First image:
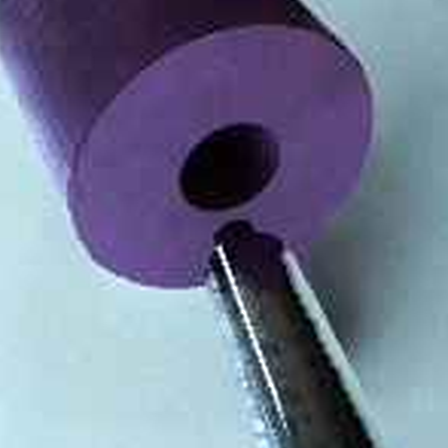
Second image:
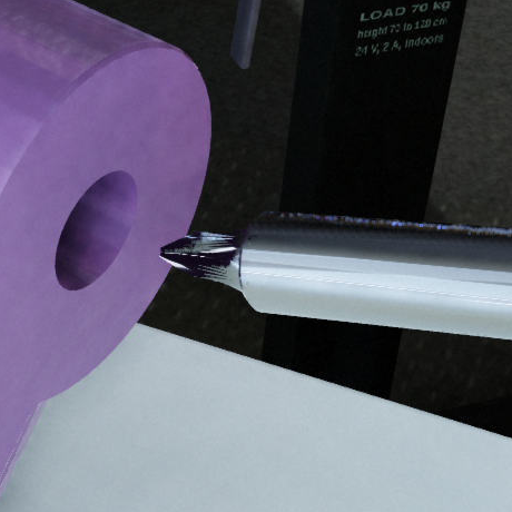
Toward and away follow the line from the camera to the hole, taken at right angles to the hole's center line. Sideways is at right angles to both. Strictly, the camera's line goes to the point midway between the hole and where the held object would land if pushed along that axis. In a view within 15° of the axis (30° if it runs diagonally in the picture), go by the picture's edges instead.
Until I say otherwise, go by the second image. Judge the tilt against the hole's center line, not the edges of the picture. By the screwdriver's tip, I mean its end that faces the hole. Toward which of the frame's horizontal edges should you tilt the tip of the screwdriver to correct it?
Toward the top edge
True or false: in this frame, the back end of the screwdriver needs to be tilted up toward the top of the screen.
False
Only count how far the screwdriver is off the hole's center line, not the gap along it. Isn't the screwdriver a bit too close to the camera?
Yes
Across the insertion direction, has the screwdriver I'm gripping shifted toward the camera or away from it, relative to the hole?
It has shifted toward the camera.
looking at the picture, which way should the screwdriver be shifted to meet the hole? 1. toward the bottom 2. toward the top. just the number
1
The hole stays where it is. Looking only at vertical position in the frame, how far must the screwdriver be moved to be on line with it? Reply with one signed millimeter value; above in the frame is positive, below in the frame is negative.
-1.1 mm
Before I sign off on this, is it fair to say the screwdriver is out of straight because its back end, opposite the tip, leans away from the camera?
No
